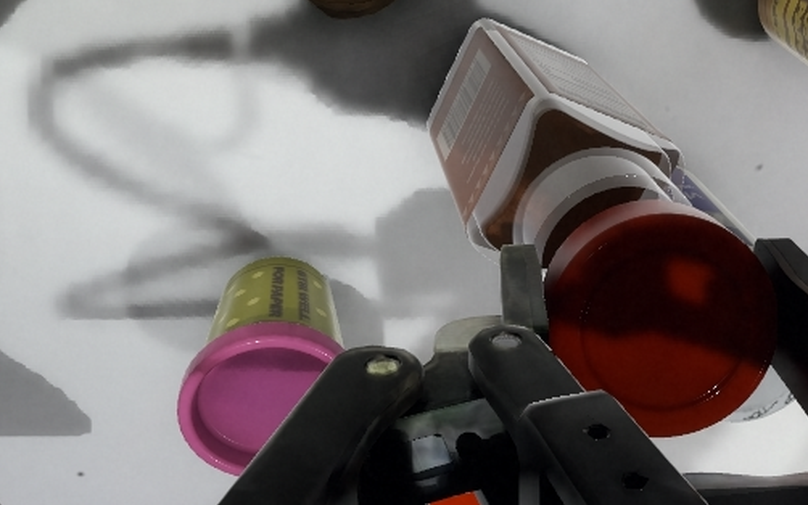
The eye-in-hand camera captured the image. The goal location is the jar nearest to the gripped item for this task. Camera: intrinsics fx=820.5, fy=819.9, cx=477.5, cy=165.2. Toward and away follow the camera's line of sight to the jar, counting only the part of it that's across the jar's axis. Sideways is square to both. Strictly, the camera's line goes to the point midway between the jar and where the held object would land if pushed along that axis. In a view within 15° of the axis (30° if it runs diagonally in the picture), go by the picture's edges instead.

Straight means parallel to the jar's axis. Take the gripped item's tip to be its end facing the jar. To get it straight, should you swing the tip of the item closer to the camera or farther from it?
closer

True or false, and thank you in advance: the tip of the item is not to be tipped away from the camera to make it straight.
True

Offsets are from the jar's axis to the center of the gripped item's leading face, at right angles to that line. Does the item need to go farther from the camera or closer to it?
Closer to the camera, by 6.6 mm.

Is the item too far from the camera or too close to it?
Too far from the camera, by 6.6 mm.

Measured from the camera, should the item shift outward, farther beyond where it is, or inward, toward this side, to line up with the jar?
Inward
